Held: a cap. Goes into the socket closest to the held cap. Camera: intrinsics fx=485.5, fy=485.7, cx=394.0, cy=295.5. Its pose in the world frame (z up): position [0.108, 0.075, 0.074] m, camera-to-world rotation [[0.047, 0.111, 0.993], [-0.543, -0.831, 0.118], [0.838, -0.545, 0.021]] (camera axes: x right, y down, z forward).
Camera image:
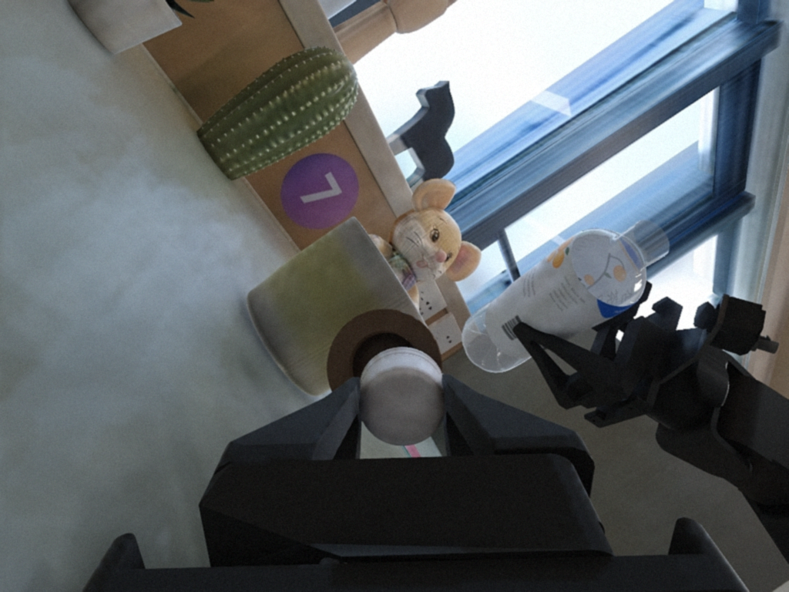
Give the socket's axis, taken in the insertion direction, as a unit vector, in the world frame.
[1.00, -0.06, 0.00]

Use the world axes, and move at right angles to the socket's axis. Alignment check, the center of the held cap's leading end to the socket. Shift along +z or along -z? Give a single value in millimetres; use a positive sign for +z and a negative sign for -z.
-4

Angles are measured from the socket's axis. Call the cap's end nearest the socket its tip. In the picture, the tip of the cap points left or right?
left

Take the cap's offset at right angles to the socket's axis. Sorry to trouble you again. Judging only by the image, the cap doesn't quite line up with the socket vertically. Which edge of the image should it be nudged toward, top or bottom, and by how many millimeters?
Top, 8 mm

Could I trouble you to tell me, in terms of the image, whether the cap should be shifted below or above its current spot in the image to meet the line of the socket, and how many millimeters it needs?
Above, 8 mm

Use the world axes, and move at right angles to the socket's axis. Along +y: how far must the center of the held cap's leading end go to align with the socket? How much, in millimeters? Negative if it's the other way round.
13

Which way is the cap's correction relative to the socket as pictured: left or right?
Left

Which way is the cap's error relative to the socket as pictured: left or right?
Right

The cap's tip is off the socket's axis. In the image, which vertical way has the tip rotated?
Up

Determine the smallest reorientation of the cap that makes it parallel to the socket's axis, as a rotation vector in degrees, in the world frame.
[1, 9, -22]
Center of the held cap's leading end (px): x=401, y=386
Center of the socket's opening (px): x=383, y=366
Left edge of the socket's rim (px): x=348, y=366
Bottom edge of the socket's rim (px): x=383, y=402
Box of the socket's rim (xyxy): [348, 330, 419, 402]
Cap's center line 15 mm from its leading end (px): x=402, y=405
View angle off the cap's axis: 24.7°
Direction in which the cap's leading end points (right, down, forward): [0.00, -0.24, 0.97]
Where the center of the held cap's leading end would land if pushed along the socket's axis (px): x=407, y=384
